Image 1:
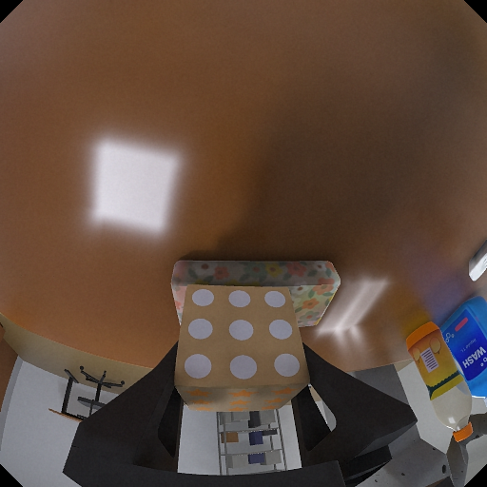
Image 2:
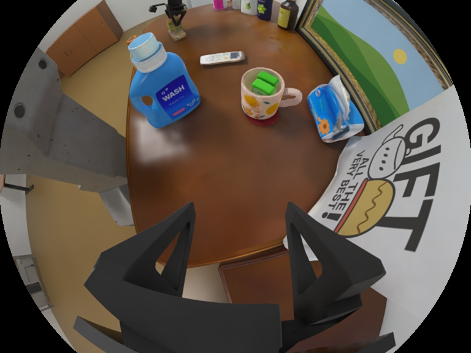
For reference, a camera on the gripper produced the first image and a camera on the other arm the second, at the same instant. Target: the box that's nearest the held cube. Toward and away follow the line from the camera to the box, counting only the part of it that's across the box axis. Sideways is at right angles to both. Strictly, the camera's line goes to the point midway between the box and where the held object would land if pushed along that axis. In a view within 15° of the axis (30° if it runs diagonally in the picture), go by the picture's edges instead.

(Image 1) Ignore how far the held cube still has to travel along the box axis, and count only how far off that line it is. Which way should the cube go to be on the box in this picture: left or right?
right
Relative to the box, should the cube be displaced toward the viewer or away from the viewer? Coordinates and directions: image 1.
Away from the viewer
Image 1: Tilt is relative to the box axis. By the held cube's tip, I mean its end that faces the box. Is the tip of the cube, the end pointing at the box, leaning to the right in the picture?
Yes
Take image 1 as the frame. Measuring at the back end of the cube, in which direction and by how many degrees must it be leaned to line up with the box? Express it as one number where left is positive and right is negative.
-2°
